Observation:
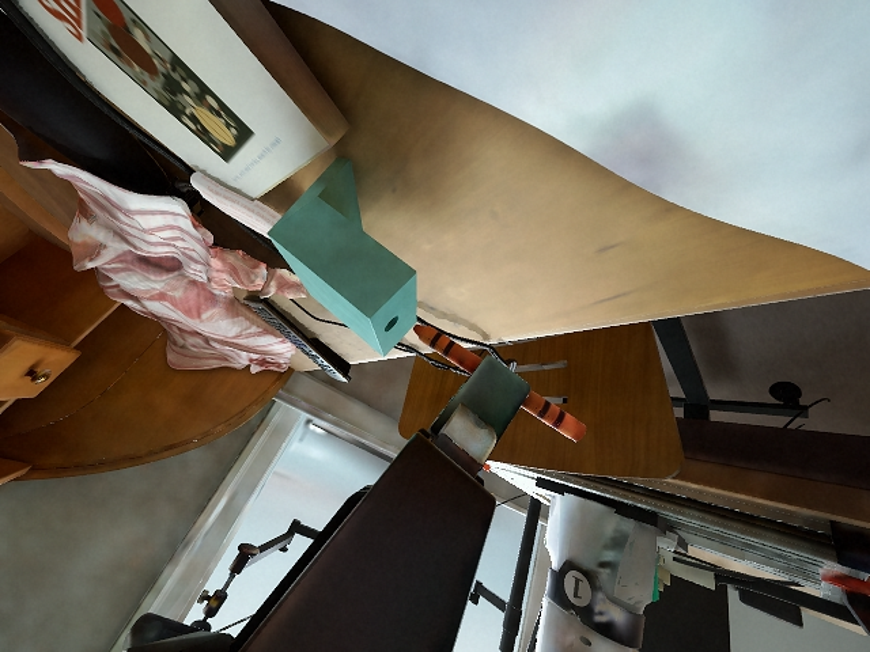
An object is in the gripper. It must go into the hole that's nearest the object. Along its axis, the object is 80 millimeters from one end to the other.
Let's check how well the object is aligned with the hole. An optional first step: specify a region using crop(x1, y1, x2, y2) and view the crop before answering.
crop(360, 250, 500, 390)
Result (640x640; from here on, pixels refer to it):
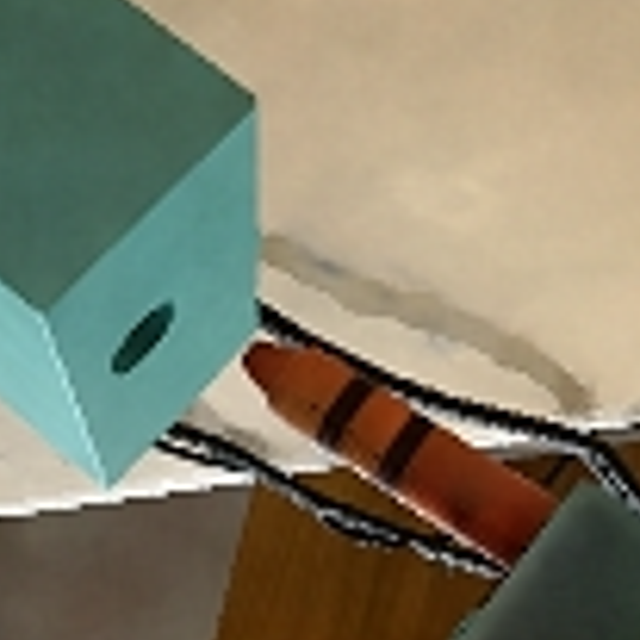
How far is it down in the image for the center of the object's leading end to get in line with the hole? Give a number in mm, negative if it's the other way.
5
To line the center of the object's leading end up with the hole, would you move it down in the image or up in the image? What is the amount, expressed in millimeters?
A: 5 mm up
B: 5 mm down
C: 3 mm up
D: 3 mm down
B
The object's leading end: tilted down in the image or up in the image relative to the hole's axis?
Down
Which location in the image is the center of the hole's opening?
(144, 338)
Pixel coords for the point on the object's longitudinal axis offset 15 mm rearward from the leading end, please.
(378, 435)
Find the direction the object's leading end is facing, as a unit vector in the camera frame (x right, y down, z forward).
[-0.83, -0.53, 0.16]
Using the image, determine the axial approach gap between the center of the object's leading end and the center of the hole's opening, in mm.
9
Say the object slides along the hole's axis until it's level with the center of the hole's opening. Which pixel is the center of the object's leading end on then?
(178, 295)
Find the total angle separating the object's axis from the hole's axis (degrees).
6
